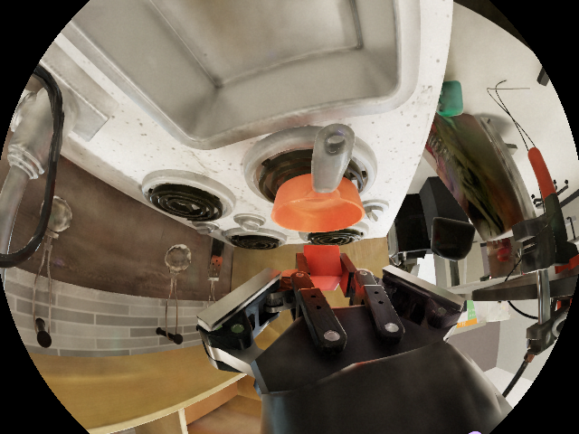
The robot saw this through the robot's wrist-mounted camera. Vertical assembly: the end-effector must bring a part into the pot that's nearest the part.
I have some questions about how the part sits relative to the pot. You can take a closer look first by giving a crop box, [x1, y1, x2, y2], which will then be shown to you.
[240, 160, 420, 340]
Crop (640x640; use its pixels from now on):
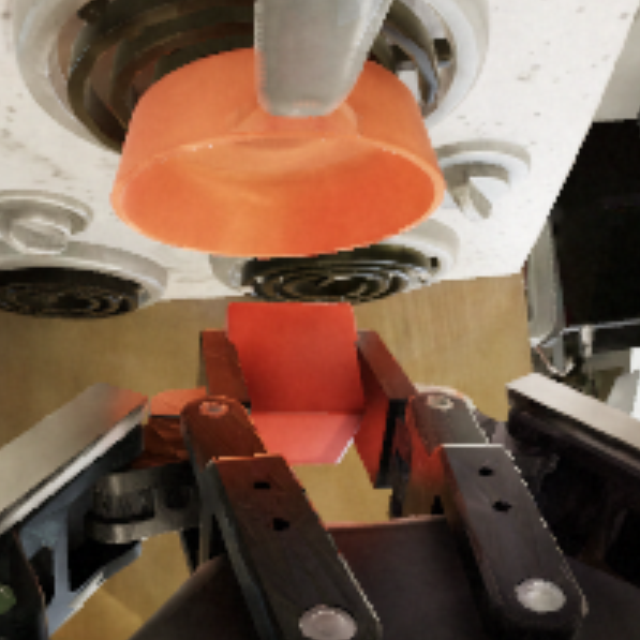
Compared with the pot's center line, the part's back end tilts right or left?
Right
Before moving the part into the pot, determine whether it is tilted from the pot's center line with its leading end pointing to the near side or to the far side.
Far side
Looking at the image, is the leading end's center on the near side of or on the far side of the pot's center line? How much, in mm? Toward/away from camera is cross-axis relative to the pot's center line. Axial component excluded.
Hard to tell from this view: somewhere between 5 mm to the near side and 6 mm to the far side. I'd look again from closer, or from another side.
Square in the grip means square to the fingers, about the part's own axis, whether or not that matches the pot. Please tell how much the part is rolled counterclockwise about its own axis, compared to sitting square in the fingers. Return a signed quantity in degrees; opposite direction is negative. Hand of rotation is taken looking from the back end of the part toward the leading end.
-1
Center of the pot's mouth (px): (278, 208)
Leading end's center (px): (281, 335)
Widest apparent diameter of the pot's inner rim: 312 px
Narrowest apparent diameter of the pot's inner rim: 114 px
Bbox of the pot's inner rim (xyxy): [121, 139, 433, 254]
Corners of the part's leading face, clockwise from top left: (227, 299), (353, 301), (327, 364), (215, 364)
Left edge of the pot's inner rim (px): (124, 213)
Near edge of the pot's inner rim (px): (276, 138)
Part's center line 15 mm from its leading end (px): (286, 388)
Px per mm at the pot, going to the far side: 1.3
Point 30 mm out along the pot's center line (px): (281, 319)
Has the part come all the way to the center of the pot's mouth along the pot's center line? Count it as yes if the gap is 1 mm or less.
No
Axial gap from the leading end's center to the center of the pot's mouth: 35 mm
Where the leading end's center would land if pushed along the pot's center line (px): (278, 203)
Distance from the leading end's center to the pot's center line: 4 mm
